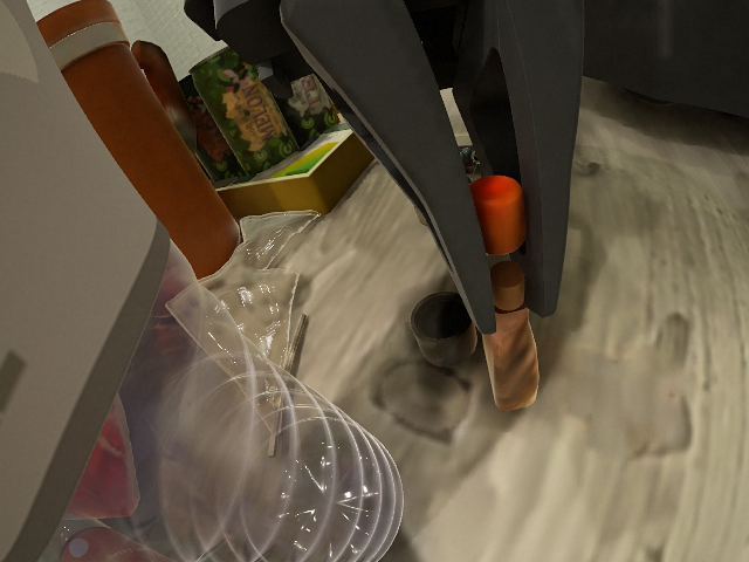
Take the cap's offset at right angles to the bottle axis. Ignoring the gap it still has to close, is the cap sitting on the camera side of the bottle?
Yes
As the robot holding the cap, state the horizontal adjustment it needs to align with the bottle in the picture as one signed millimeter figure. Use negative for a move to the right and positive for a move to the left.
-1.5 mm
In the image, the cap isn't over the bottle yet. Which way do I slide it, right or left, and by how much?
Right, 1.5 mm
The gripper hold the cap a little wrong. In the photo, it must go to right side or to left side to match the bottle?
Right side
